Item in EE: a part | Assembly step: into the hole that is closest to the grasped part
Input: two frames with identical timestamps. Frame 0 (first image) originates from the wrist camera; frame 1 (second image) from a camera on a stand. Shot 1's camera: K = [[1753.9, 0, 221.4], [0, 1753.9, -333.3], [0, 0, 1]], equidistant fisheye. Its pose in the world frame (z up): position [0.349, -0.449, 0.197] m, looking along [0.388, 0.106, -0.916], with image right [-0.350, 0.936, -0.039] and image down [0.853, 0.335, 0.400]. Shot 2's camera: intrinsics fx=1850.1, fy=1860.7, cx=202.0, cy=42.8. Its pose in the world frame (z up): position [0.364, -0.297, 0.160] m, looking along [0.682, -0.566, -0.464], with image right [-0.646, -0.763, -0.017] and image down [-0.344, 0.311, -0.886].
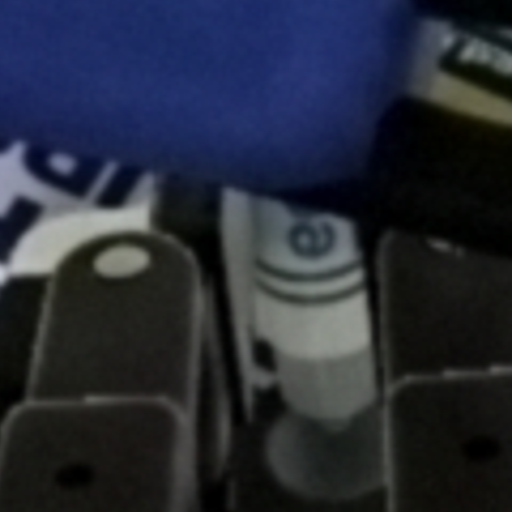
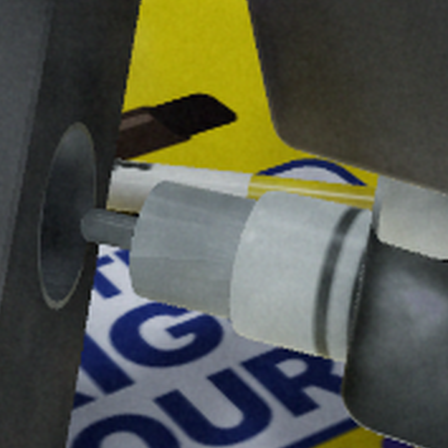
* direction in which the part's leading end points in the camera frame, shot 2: [-0.93, -0.18, 0.34]
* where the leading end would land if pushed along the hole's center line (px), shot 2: x=69, y=220
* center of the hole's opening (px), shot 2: x=68, y=215
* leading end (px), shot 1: x=337, y=427
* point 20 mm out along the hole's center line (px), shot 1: x=300, y=322
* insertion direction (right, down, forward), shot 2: [-0.97, -0.10, 0.23]
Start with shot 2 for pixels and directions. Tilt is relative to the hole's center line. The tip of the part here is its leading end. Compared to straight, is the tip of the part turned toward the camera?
No
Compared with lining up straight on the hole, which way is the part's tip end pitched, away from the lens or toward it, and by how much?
Away from the lens, 6°
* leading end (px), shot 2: x=81, y=222
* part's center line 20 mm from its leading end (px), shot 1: x=322, y=305
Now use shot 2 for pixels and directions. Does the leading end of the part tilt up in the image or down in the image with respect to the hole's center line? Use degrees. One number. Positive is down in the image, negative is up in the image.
-5
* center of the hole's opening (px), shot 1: x=340, y=438
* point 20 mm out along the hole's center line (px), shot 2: x=264, y=240
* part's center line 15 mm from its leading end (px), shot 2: x=221, y=254
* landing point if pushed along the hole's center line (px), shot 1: x=339, y=434
